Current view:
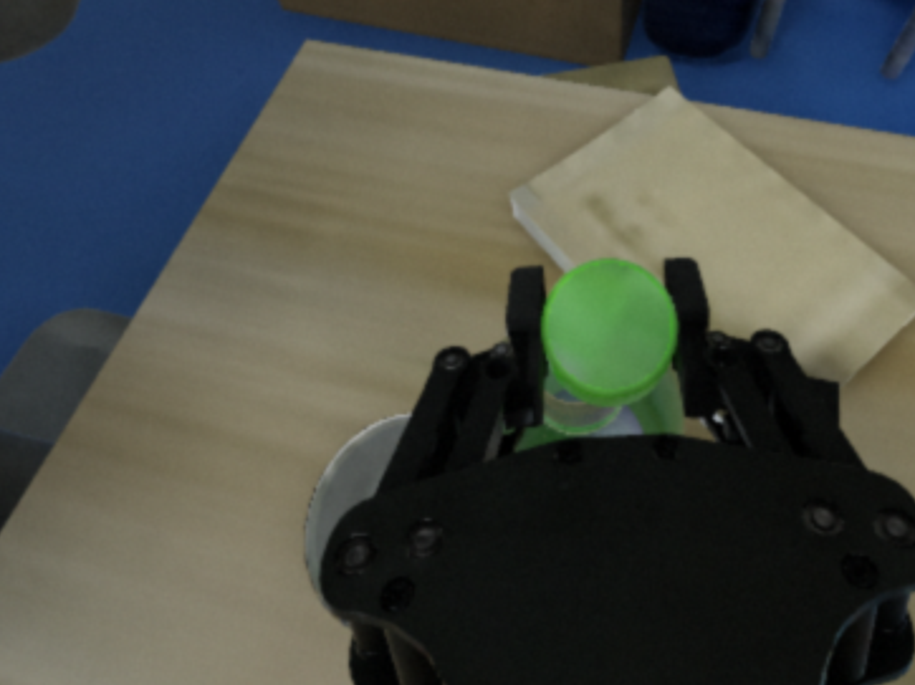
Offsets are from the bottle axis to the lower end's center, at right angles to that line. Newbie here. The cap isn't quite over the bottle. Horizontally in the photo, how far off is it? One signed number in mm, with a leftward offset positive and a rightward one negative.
-7.8 mm
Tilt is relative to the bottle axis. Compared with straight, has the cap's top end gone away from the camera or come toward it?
Toward
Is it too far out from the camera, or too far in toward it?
Too far out from the camera, 1.9 mm.
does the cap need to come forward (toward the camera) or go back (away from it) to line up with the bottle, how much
forward, 1.9 mm
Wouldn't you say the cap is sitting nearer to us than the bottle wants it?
No
